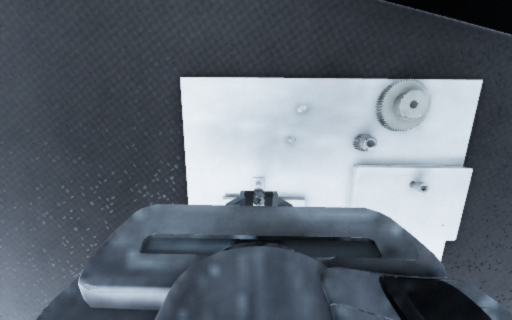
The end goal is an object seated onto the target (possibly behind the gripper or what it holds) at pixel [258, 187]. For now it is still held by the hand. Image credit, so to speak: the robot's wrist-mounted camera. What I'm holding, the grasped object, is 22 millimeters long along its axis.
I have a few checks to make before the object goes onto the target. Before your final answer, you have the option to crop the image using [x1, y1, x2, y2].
[210, 150, 310, 250]
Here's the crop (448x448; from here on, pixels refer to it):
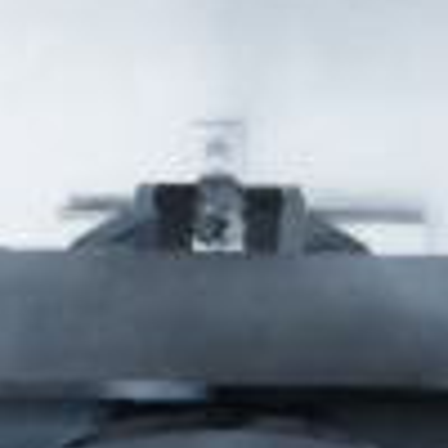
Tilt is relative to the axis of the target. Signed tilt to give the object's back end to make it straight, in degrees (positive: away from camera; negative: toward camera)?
-15°
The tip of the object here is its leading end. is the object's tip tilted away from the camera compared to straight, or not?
no
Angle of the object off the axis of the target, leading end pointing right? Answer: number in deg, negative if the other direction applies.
+1
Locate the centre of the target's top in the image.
(216, 168)
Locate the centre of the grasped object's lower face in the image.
(218, 193)
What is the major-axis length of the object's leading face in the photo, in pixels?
55
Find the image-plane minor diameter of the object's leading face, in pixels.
45
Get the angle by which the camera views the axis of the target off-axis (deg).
20
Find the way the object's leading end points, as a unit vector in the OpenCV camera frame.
[0.02, -0.43, 0.90]
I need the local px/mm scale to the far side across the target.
3.3
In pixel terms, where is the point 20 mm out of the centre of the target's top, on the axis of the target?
(217, 194)
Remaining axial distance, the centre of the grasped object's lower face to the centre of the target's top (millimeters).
Hard to tell from this far: probably 1 to 25 mm. A closer look would help.
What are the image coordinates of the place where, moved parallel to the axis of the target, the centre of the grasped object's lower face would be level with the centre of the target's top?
(217, 169)
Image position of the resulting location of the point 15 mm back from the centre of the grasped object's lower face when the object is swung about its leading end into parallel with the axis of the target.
(219, 215)
